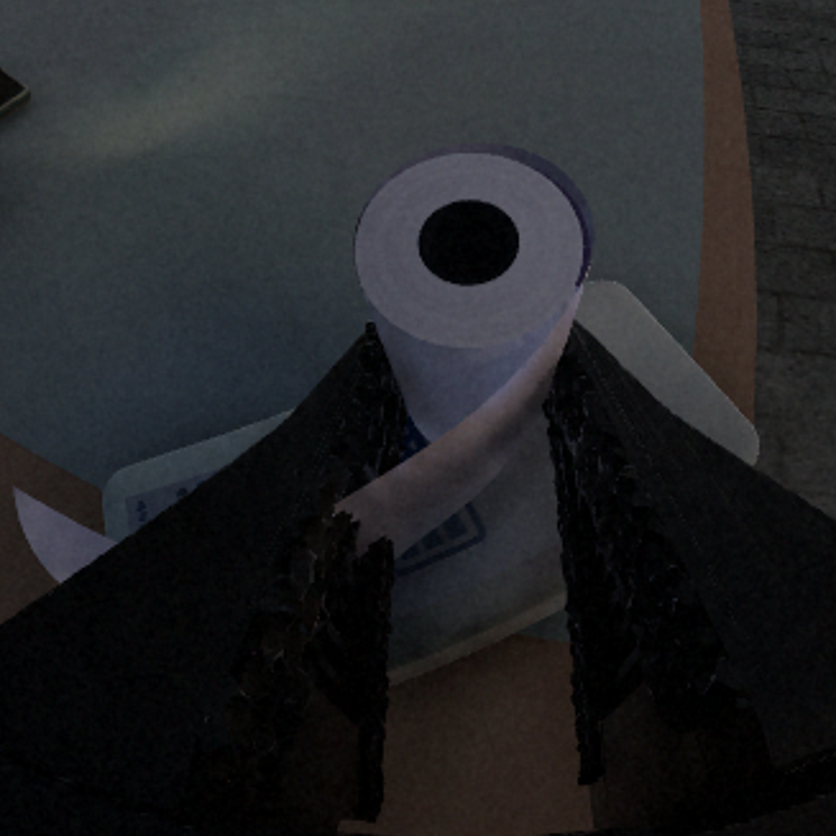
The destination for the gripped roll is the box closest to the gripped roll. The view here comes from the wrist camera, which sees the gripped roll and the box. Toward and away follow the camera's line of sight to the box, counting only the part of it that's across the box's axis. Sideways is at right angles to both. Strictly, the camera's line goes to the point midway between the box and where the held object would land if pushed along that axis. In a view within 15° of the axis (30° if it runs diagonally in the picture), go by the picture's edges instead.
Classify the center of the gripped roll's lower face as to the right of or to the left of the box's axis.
left
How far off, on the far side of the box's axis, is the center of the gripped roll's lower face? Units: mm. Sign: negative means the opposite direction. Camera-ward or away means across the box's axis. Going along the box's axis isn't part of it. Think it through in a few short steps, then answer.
Bottom at [392, 487], box at [412, 491]
Gap along the axis ≈ 13.7 mm
Pushed straight on, it lands at [404, 512]
Its miss has a component of 16.1 px to the near side
Scale that way ≈ 4.31 px/mm
Offset = 16.1 / 4.31 = 3.7 mm
Answer: -3.7
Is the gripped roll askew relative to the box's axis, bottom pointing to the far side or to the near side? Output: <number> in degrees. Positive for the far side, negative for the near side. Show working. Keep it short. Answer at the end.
If it were straight, the gripped roll would be seen about 25° from end-on
It's seen about 12° from end-on
Its back end leans 25 - 12 = 13° to the near side, so its bottom points to the far side
Answer: 13
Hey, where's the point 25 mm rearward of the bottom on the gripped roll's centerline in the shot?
[369, 462]
